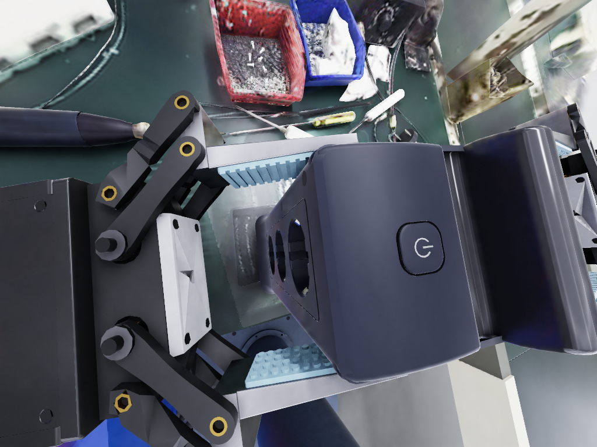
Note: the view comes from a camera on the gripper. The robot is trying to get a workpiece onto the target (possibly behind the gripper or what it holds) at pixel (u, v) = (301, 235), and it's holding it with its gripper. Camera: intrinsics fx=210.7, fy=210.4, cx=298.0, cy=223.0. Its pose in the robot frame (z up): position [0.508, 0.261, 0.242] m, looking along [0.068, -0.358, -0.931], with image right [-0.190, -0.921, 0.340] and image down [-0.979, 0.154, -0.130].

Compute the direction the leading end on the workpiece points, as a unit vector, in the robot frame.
[-0.02, -0.12, -0.99]
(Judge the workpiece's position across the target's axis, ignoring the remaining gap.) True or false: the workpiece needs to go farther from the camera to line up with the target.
True
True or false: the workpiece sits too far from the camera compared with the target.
False
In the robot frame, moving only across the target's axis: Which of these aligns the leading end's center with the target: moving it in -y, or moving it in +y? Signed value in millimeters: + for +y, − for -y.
-16.7
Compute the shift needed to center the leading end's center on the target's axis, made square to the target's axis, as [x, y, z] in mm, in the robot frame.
[18.7, -16.7, 0.0]
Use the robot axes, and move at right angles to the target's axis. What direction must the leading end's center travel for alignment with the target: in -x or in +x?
+x
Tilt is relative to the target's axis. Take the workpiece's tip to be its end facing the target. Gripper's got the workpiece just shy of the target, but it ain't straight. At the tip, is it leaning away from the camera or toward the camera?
Away
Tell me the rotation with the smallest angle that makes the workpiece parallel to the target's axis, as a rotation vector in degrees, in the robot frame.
[7, -1, 0]
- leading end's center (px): (298, 250)
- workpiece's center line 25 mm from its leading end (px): (303, 249)
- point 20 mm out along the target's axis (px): (306, 234)
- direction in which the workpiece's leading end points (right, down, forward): [-0.23, 0.13, 0.97]
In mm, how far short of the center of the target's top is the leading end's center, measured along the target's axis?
Unclear from this far: roughly 18 to 50 mm. A closer look would help.
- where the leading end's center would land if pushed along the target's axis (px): (292, 250)
